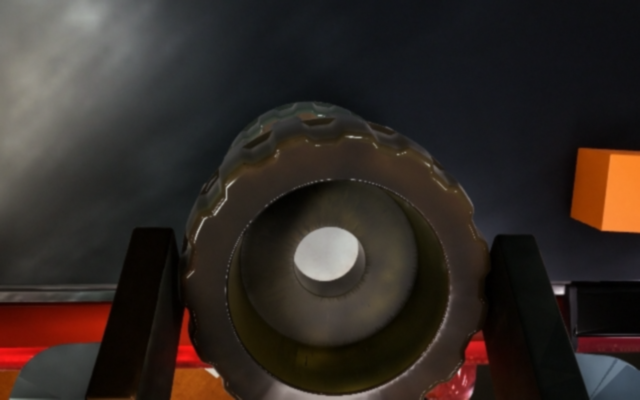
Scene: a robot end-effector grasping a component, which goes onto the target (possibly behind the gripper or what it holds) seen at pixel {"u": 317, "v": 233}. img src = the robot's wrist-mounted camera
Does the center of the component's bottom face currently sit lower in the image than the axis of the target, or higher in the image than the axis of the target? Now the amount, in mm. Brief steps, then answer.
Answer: Leading end at (324, 247), target at (317, 233)
Gap along the axis ≈ 7.9 mm
Pushed straight on, it lands at (322, 239)
Its miss has a component of 6.7 px down in the image
Scale that way ≈ 4.05 px/mm
Offset = 6.7 / 4.05 = 1.7 mm
Answer: Lower, 1.7 mm
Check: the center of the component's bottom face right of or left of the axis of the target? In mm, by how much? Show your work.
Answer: Leading end at (324, 247), target at (317, 233)
Gap along the axis ≈ 7.9 mm
Pushed straight on, it lands at (322, 239)
Its miss has a component of 4.6 px right
Scale that way ≈ 4.14 px/mm
Offset = 4.6 / 4.14 = 1.1 mm
Answer: Right, 1.1 mm
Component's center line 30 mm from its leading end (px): (338, 287)
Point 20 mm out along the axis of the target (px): (324, 254)
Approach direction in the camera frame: [-0.07, -0.17, 0.98]
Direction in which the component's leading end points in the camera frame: [-0.07, -0.17, 0.98]
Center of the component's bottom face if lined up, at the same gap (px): (320, 240)
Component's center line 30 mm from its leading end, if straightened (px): (337, 287)
